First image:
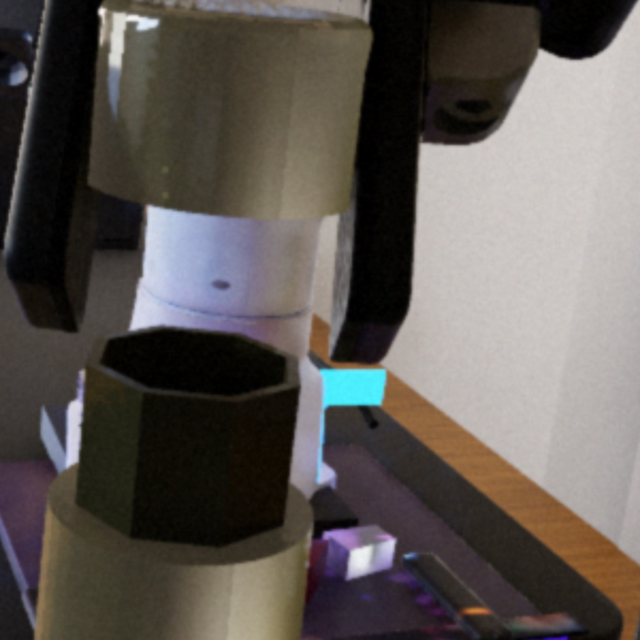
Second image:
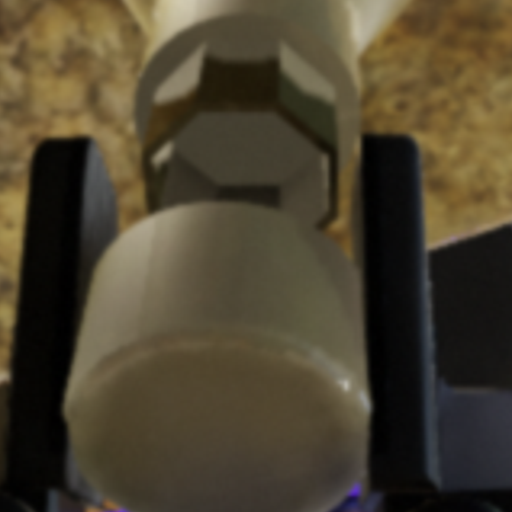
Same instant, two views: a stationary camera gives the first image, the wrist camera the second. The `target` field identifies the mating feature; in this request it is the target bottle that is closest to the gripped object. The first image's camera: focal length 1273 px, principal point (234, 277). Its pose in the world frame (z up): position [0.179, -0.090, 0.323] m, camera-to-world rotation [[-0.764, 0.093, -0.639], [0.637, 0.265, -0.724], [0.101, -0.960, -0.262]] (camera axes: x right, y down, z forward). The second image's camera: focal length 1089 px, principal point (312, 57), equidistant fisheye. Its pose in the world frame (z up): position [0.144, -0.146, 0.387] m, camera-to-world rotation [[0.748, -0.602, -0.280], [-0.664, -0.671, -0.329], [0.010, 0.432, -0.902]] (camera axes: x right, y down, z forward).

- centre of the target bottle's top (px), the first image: (195, 360)
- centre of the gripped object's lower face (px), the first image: (220, 186)
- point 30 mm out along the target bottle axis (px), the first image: (222, 93)
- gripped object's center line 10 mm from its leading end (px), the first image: (228, 97)
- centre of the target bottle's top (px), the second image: (240, 186)
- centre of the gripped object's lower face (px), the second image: (228, 318)
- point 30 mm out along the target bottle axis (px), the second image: (226, 349)
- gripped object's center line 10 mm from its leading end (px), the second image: (222, 380)
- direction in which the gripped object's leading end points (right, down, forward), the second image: [-0.01, -0.43, 0.90]
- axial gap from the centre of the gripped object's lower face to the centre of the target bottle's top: 19.0 mm
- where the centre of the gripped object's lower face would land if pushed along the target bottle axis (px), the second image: (236, 220)
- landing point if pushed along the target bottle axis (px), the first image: (204, 347)
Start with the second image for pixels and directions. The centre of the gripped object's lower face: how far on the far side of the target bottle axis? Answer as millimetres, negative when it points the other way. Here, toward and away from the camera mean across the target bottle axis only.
5.1
